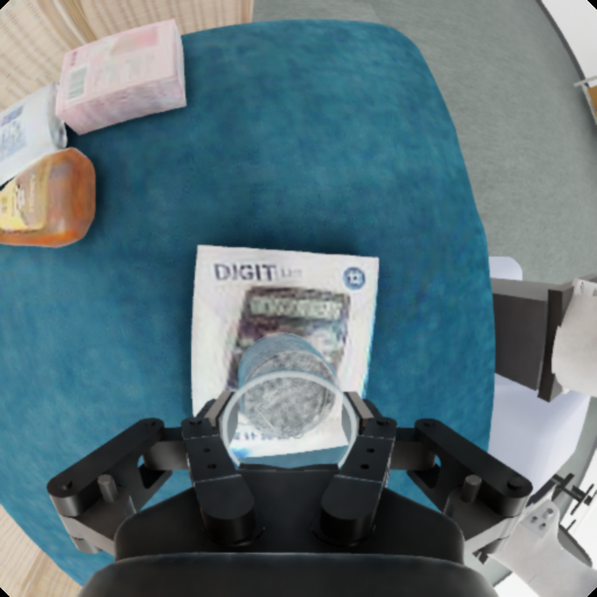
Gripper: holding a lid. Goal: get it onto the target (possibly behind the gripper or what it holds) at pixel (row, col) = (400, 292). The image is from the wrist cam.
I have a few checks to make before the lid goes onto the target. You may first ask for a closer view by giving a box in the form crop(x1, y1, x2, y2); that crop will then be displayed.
crop(150, 260, 400, 510)
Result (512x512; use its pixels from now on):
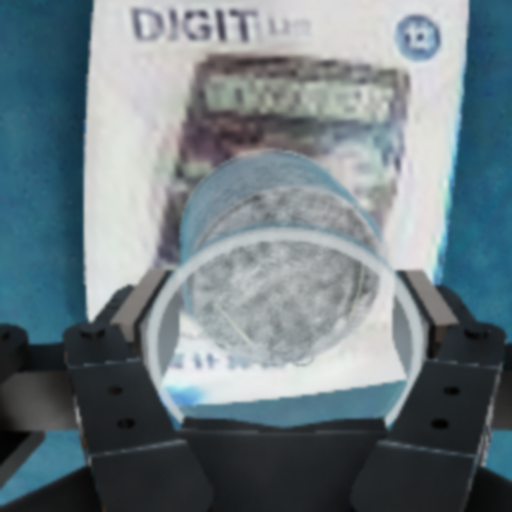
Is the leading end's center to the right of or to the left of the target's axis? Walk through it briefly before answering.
Leading end at [285, 345], target at [291, 287]
Gap along the axis ≈ 28.8 mm
Pushed straight on, it lands at [265, 288]
Its miss has a component of 24.5 px left
Scale that way ≈ 3.74 px/mm
Offset = 24.5 / 3.74 = 6.6 mm
So: Left
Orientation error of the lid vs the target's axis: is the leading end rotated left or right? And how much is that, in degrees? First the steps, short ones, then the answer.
Leading end at [285, 345]
10 mm back along its center line: [284, 367]
If it were straight, that would be at [293, 370]
The difference has a component of 7.1 px left
At about 4.82 px/mm, that's 7.1 / 4.82 = 1.5 mm
Its back end leans asin(1.5 / 10) = 9° that way, so its leading end points right
So: 9 degrees right
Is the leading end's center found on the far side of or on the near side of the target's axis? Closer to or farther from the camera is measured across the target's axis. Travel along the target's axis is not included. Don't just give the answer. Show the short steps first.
Leading end at [285, 345], target at [291, 287]
Gap along the axis ≈ 28.8 mm
Pushed straight on, it lands at [265, 288]
Its miss has a component of 7.7 px to the near side
Scale that way ≈ 3.24 px/mm
Offset = 7.7 / 3.24 = 2.4 mm
So: Near side
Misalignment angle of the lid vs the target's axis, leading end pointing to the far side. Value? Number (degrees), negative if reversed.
+9
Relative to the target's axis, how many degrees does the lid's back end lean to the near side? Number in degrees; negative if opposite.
+9
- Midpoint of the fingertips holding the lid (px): [285, 308]
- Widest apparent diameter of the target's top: 215 px
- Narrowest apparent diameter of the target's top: 185 px
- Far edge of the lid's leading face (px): [323, 444]
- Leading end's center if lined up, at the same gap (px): [315, 343]
